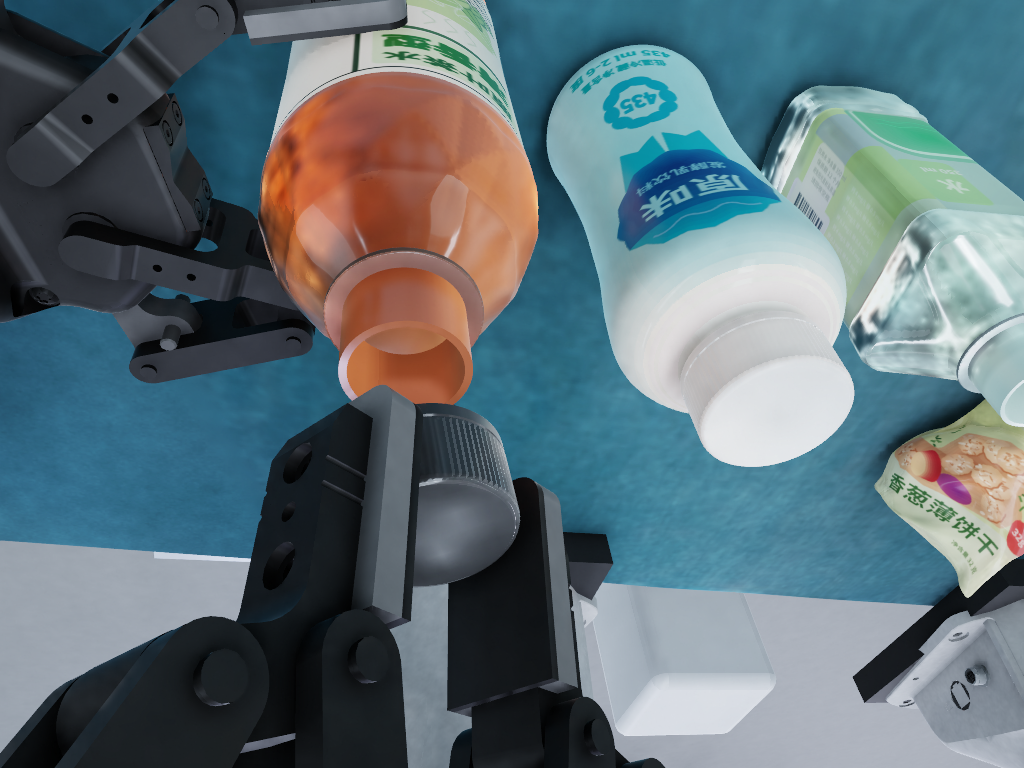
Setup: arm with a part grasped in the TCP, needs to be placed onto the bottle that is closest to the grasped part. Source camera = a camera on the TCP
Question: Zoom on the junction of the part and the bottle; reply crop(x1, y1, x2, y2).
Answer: crop(270, 210, 630, 570)
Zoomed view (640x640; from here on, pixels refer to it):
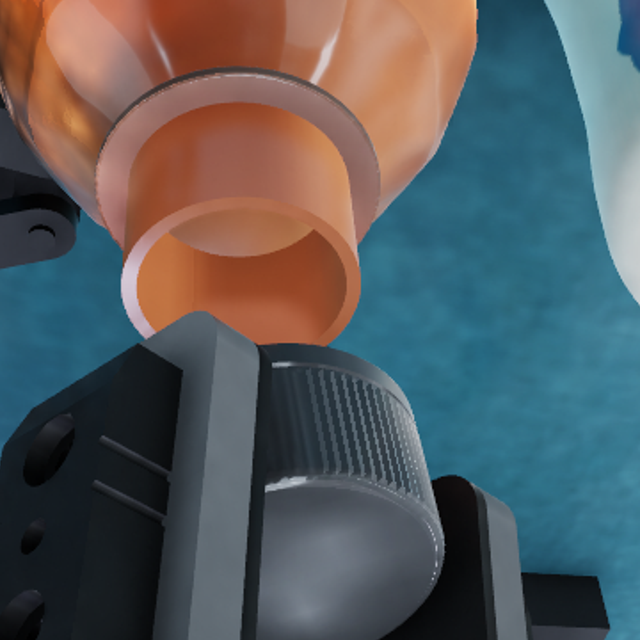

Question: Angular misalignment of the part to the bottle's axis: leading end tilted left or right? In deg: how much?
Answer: 5° left

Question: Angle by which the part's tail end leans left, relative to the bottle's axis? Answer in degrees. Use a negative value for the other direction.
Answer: -5

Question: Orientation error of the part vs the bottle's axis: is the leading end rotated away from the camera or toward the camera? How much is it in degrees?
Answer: 1° away

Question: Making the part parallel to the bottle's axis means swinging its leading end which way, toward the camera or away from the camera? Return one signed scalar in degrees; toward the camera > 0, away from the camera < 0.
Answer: 1

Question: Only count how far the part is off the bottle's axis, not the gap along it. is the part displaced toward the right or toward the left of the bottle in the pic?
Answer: toward the right

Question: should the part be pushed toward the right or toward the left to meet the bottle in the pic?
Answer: toward the left

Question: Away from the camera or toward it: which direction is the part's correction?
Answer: Toward the camera.

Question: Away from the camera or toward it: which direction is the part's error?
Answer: Away from the camera.

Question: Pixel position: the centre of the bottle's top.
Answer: (242, 290)

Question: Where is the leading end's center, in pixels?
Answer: (270, 448)

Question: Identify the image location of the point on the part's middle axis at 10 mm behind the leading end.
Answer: (282, 524)

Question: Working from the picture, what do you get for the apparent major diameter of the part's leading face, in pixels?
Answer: 295

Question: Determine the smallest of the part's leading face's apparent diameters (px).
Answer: 196

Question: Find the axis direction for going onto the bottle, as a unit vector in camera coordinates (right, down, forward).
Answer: [-0.12, -0.69, 0.72]

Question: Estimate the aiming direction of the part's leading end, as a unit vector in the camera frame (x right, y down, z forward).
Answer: [-0.20, -0.66, 0.72]

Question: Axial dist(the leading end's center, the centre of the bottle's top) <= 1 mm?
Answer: No

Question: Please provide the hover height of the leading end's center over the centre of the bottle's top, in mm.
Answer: 15

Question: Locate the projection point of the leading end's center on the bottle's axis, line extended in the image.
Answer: (245, 391)

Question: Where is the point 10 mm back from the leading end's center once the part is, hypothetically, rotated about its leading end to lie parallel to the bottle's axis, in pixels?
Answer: (274, 527)
